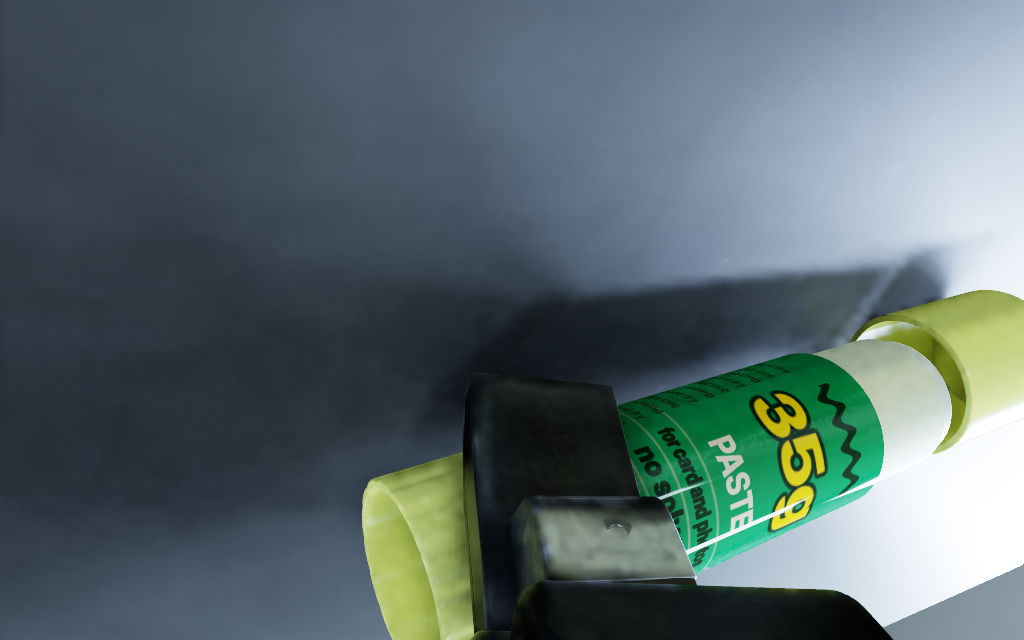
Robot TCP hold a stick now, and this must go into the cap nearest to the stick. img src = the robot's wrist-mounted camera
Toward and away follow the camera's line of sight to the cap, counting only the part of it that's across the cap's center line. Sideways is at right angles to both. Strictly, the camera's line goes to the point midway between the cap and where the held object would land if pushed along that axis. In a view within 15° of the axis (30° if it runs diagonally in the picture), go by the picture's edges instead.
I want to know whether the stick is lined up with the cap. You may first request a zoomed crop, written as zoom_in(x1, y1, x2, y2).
zoom_in(444, 60, 1024, 640)
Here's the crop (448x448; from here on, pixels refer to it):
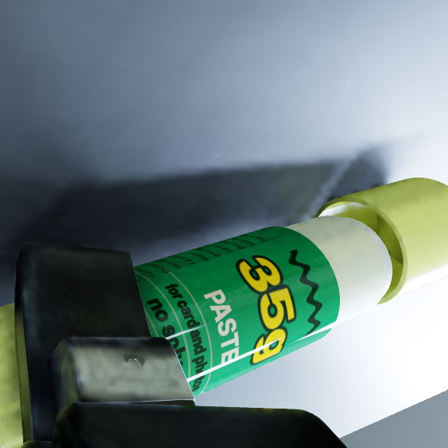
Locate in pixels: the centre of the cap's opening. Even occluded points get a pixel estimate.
x=354, y=251
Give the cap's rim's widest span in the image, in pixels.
107 px
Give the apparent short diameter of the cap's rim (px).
81 px
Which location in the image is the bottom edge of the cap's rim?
x=377, y=300
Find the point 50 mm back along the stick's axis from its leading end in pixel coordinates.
x=212, y=311
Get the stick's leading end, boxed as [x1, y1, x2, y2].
[306, 216, 393, 306]
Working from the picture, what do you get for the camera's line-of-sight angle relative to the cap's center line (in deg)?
42.4°
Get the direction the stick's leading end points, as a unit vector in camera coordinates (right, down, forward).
[0.86, -0.18, 0.48]
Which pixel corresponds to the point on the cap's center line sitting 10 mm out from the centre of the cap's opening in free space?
x=327, y=260
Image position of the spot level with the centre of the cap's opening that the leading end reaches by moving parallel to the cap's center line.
x=356, y=257
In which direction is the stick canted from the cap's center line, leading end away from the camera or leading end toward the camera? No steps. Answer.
Away
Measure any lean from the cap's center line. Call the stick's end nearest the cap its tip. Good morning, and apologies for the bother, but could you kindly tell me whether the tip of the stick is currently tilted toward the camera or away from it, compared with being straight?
Away
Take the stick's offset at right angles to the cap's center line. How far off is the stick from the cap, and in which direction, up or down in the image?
1.9 mm down
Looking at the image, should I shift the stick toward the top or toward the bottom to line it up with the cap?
Shift it toward the top of the image.
